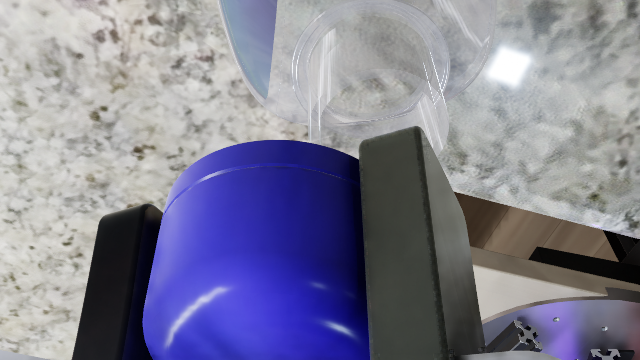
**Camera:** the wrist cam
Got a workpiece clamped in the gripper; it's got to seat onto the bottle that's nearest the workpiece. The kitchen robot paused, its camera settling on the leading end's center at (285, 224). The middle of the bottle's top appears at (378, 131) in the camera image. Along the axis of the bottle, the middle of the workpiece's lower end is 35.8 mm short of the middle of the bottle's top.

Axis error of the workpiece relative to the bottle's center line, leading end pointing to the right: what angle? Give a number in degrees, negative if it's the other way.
+3

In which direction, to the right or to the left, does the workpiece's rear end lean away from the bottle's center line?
Left

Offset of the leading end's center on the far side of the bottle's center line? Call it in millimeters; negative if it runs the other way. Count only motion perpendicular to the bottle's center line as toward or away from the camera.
-11

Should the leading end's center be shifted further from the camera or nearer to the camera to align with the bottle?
Further

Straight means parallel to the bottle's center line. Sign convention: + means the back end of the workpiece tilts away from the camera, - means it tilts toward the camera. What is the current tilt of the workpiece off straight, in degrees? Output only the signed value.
+8

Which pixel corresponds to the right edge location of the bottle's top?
(449, 127)

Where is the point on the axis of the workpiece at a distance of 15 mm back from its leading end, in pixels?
(276, 327)

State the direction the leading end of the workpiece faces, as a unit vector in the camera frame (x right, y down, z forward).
[0.03, -0.73, 0.69]

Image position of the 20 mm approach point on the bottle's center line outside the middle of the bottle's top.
(387, 203)
